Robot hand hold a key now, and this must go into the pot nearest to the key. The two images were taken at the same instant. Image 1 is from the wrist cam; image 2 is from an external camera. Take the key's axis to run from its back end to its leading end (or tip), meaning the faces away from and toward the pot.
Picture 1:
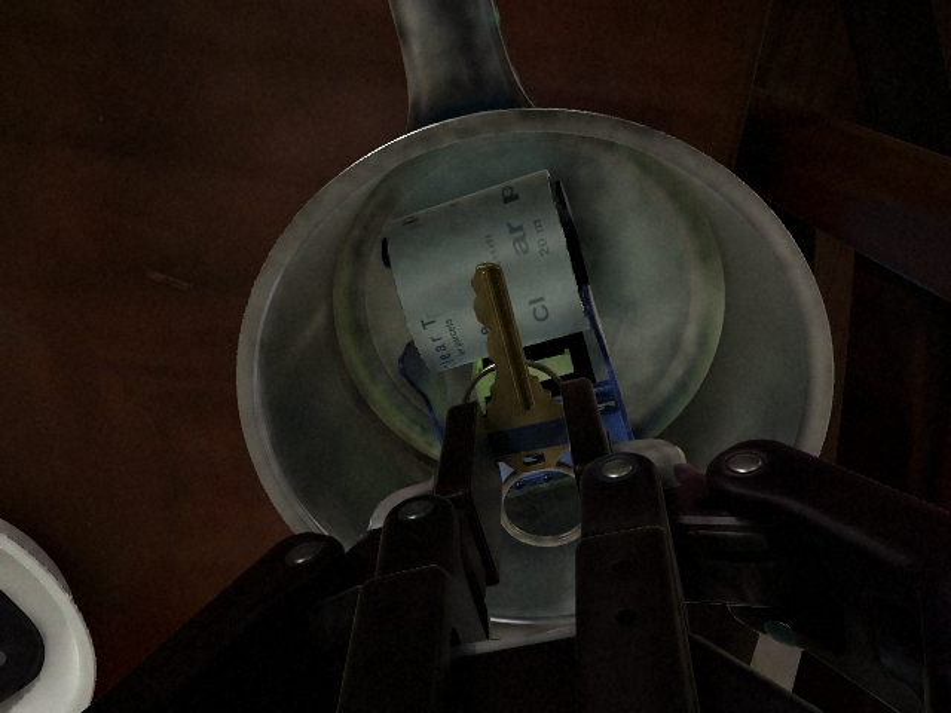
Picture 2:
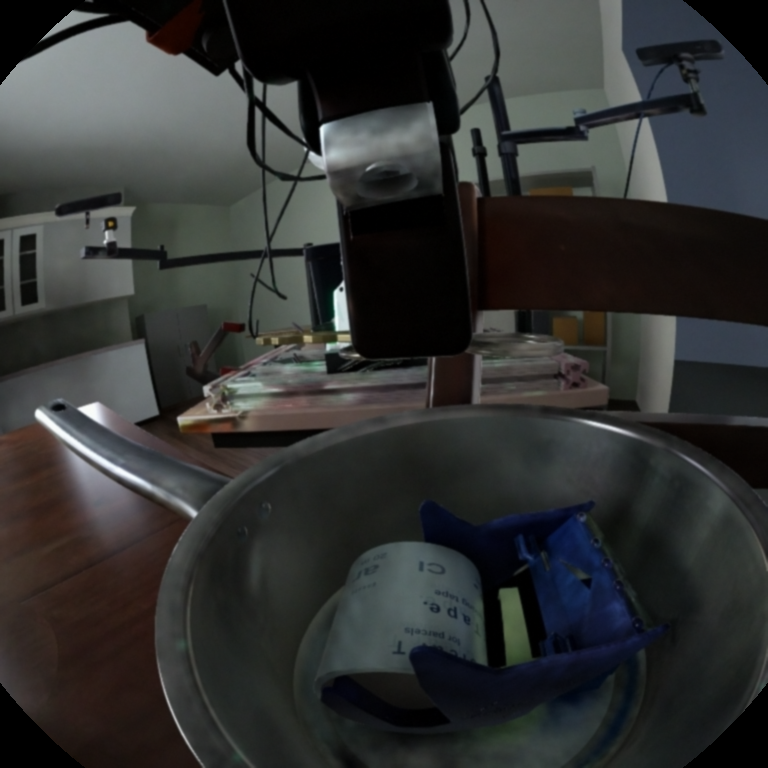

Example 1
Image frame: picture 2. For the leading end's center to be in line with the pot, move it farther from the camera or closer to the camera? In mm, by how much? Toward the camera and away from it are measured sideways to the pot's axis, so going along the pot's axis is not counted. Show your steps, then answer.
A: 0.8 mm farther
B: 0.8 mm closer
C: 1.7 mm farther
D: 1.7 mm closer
Picture 2: leading end at [451, 352], pot at [493, 503]
Picture 1: leading end at [532, 453], pot at [529, 412]
Let g be the gap along the axis, d the offset away from picture 2's camera, and s the offset to the right in picture 2
s ≈ -9.1 mm
In picture 2 it looks 30.2 mm out along the axis: 0.82 g + 0.57 d + 0.04 s = 30.2
In picture 1 it looks 0.3 mm across the axis (right is positive): 0.99 d + 0.15 s = 0.3
Solving: g = 36.1 mm, d = 1.7 mm
Answer: D
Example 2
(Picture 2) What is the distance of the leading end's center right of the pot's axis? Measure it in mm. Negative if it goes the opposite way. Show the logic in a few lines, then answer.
Leading end at [451, 352], pot at [493, 503]
Gap along the axis ≈ 36.0 mm
Pushed straight in, it lands at [455, 499]
Its miss has a component of 37.5 px left
Scale that way ≈ 4.11 px/mm
Offset = 37.5 / 4.11 = 9.1 mm
Answer: -9.1
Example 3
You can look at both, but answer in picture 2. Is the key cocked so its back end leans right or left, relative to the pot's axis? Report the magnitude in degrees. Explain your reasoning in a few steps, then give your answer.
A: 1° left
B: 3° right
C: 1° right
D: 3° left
Leading end at [451, 352]
10 mm back along its center line: [451, 304]
If it were straight, that would be at [448, 304]
The difference has a component of 2.4 px right
At about 4.85 px/mm, that's 2.4 / 4.85 = 0.5 mm
Its back end leans asin(0.5 / 10) = 3° that way, so its leading end points left
Answer: B
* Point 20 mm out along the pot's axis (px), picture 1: [531, 452]
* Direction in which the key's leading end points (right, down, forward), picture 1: [0.02, -0.45, 0.89]
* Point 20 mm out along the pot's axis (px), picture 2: [496, 426]
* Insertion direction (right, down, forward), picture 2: [0.10, 0.97, 0.24]
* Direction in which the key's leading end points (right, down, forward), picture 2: [0.04, 0.97, 0.24]
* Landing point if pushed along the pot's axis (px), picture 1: [530, 380]
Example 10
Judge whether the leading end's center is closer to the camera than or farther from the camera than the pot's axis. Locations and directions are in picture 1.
Closer
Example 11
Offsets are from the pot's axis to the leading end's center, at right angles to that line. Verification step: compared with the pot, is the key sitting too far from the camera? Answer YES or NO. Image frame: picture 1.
NO
